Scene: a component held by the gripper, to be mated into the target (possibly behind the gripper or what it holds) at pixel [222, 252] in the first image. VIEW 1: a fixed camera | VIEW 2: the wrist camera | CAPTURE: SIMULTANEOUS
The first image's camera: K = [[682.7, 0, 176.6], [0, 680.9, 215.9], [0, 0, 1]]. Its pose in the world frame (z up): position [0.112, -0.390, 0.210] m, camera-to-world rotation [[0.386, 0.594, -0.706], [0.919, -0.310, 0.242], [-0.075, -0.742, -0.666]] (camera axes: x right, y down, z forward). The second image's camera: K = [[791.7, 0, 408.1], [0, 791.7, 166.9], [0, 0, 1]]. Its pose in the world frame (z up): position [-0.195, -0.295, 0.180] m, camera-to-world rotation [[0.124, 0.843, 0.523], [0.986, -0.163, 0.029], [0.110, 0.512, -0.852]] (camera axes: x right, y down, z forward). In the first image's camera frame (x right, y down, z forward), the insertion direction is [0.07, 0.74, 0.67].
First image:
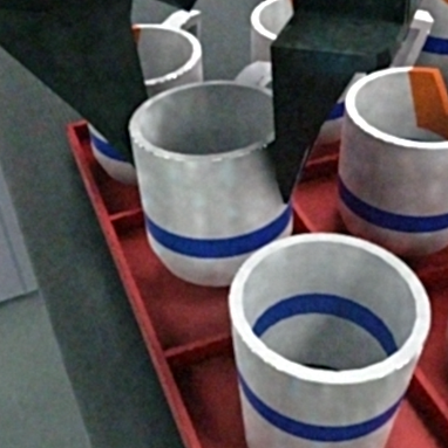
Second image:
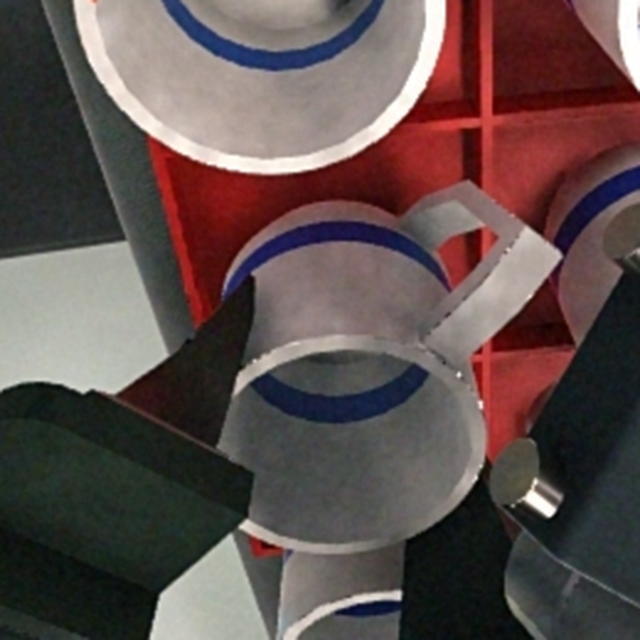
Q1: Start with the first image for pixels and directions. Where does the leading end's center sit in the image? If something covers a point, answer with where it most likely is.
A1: (221, 244)

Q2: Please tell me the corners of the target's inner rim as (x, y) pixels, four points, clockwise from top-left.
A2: (109, 219), (269, 175), (353, 290), (162, 351)

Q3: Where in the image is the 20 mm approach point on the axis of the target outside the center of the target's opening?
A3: (221, 216)

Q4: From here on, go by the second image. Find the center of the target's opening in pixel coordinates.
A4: (339, 267)

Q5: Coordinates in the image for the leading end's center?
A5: (337, 282)

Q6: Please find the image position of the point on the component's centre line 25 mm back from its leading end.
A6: (339, 344)

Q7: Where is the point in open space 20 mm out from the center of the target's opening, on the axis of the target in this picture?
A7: (342, 318)

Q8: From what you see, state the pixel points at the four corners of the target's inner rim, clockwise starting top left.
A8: (163, 157), (481, 126), (482, 355), (220, 386)

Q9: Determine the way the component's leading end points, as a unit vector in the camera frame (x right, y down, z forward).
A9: [-0.10, -0.43, 0.90]

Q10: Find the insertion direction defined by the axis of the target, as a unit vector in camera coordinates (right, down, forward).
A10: [-0.11, -0.51, 0.85]

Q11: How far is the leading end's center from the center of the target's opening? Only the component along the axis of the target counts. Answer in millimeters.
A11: 5.4 mm

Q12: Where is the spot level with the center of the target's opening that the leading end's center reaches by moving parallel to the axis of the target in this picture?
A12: (337, 269)

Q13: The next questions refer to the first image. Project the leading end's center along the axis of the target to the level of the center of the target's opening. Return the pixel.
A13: (221, 254)

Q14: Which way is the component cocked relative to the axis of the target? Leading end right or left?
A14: right

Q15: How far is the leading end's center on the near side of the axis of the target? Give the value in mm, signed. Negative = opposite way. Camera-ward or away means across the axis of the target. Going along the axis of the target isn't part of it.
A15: 1.0

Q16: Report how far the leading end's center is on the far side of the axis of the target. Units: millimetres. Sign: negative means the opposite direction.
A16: -1.0

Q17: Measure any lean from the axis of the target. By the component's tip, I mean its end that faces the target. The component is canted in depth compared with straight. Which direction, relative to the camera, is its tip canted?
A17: Toward the camera

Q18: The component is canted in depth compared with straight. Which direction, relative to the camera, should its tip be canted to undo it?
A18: Away from the camera

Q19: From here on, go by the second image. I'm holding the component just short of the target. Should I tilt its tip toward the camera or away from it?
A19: Toward the camera.

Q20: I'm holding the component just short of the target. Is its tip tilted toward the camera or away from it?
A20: Away from the camera.
